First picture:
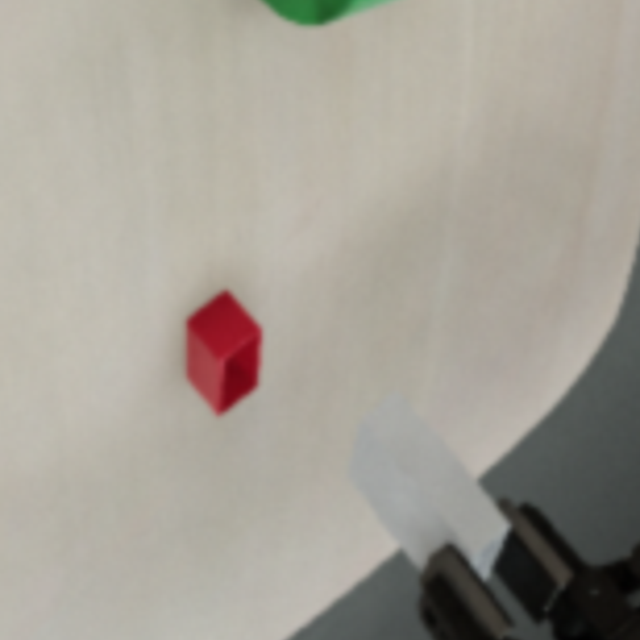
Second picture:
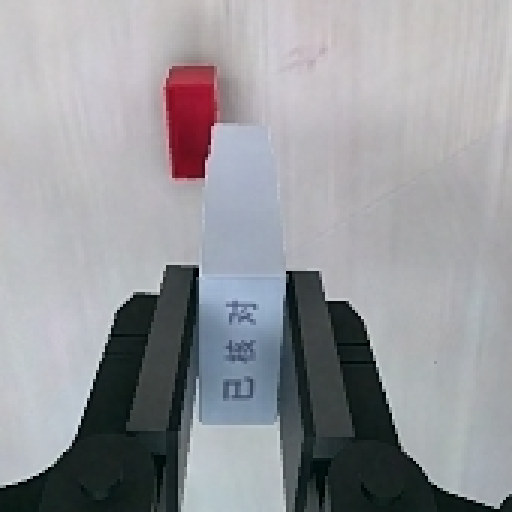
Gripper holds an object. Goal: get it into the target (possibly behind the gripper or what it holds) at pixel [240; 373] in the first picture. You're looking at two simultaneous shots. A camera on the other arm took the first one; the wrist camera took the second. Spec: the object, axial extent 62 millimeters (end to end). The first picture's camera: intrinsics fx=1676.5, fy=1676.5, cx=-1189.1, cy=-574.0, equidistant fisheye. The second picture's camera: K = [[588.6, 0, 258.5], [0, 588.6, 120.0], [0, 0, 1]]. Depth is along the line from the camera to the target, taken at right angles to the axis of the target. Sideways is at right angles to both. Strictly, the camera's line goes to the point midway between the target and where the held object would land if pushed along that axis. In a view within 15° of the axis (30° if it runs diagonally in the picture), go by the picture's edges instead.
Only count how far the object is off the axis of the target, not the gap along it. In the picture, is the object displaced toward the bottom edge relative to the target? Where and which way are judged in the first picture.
No
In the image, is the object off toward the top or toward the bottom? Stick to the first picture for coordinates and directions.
Top
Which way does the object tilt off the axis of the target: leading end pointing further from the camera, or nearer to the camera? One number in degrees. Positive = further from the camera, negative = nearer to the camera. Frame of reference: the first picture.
0
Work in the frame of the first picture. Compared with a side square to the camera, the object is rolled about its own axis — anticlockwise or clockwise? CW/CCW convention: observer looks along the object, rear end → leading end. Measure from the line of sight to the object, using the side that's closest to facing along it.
clockwise
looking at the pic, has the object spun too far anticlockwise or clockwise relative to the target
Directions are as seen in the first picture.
clockwise
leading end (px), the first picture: (371, 434)
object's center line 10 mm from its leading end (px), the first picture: (388, 455)
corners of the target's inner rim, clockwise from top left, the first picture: (222, 360), (260, 330), (256, 386), (219, 415)
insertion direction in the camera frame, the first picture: [0.03, -0.24, 0.97]
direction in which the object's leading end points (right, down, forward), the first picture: [0.03, -0.25, 0.97]
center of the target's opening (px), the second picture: (192, 133)
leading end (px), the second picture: (239, 183)
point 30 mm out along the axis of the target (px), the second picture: (186, 172)
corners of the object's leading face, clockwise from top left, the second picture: (212, 124), (269, 125), (264, 237), (211, 236)
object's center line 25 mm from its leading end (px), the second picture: (239, 235)
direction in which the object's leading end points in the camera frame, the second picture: [-0.03, -0.39, 0.92]
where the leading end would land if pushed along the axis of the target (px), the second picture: (237, 111)
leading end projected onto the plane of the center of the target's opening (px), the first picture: (280, 330)
